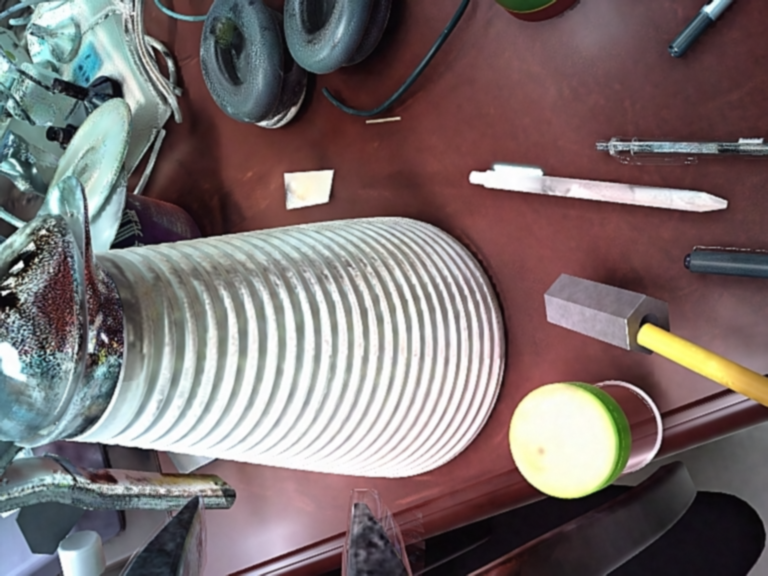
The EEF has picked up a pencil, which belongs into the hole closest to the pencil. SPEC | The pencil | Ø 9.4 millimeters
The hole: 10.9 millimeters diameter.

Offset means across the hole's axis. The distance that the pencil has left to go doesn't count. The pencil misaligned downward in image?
Yes

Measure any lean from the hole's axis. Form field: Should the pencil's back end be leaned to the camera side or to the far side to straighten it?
The back end should be leaned 12° to the camera side.

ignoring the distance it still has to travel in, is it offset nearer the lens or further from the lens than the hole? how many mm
nearer the lens, 4 mm

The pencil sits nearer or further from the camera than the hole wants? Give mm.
Nearer, 4 mm.

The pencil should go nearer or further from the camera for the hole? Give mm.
Further, 4 mm.

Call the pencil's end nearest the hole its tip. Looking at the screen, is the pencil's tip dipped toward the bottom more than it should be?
No

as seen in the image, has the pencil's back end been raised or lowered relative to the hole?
it's been lowered.
